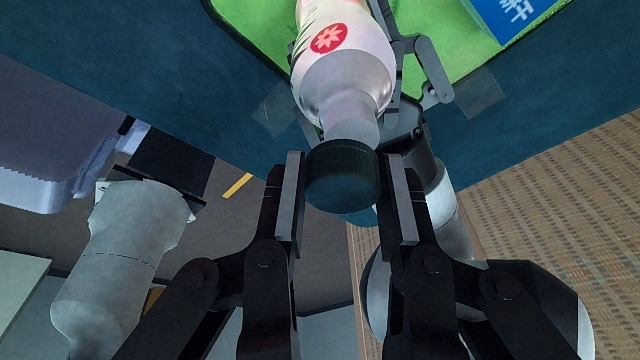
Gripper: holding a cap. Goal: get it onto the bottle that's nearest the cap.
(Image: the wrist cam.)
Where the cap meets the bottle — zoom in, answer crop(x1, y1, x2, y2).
crop(240, 80, 390, 230)
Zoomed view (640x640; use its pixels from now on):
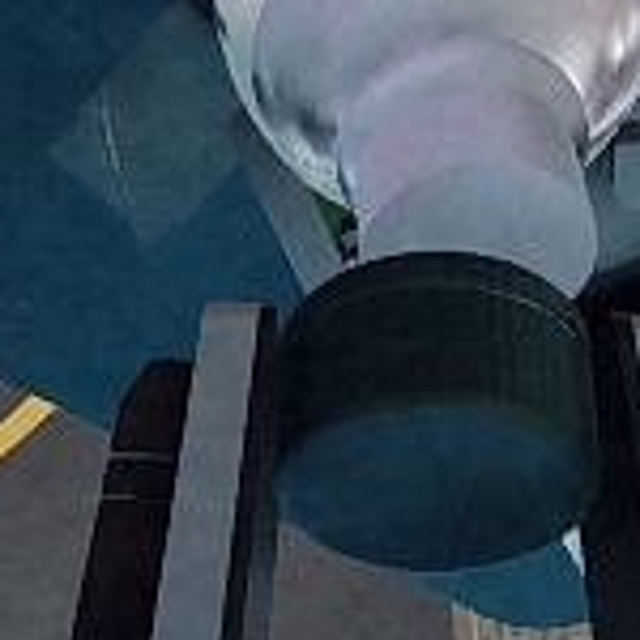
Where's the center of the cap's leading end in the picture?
[432, 357]
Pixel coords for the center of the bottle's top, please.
[477, 260]
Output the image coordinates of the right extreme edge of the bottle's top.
[599, 243]
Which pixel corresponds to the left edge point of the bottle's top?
[359, 277]
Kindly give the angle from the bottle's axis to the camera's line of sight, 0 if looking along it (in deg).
42.5
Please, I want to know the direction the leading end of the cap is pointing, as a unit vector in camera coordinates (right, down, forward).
[0.03, -0.81, 0.58]
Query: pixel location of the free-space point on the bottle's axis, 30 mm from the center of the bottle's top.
[510, 472]
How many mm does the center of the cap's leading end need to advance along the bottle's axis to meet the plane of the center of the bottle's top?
15.4 mm
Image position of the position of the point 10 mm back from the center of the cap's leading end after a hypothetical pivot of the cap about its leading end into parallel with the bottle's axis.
[440, 432]
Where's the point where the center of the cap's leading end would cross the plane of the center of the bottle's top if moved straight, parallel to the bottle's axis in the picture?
[422, 257]
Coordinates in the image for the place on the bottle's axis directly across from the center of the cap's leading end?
[493, 360]
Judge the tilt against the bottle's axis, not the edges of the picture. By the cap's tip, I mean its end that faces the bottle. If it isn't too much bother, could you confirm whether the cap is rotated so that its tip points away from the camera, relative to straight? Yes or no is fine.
No
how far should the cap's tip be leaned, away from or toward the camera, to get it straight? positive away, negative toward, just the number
+3.0°
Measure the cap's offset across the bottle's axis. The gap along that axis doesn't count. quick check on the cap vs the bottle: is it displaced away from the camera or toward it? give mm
toward the camera, 1.7 mm
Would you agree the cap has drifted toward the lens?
Yes
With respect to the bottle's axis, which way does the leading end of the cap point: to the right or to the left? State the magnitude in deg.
3.8° right
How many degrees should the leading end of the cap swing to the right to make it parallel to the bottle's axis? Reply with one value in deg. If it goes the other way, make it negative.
-3.8
